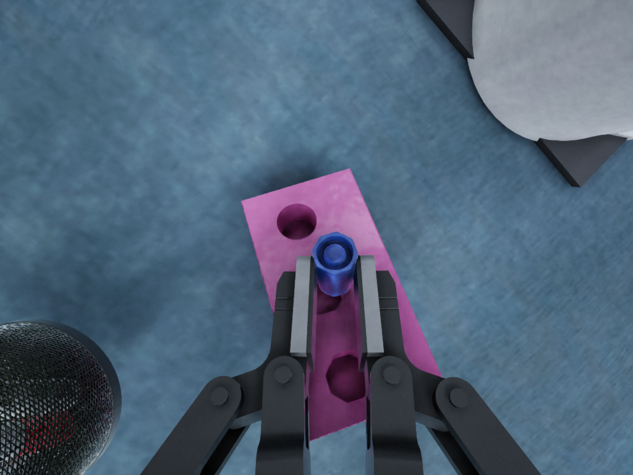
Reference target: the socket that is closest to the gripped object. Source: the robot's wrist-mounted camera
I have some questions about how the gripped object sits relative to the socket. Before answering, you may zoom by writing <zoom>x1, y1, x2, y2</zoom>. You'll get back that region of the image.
<zoom>270, 230, 390, 350</zoom>
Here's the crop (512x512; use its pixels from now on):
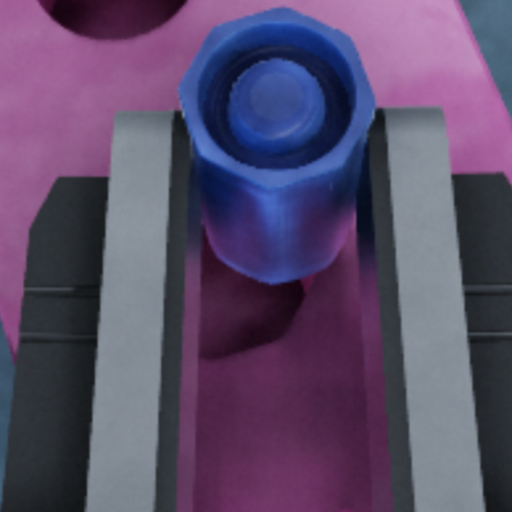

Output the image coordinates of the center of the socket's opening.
(217, 262)

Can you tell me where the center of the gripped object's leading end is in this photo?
(276, 210)

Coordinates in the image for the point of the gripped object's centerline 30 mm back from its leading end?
(277, 99)

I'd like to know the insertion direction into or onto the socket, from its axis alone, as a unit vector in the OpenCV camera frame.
[0.03, 0.40, 0.91]

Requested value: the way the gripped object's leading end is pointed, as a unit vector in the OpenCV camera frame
[0.05, 0.41, 0.91]

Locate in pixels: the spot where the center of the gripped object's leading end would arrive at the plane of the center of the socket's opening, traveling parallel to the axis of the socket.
(275, 237)

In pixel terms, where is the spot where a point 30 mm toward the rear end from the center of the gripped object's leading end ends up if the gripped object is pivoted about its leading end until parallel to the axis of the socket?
(281, 102)

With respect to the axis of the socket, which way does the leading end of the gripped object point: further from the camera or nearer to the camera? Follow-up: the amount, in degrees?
nearer, 1 deg

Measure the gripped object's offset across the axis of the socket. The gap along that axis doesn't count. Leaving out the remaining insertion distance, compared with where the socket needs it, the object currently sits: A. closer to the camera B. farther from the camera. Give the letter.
B

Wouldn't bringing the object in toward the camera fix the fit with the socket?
Yes
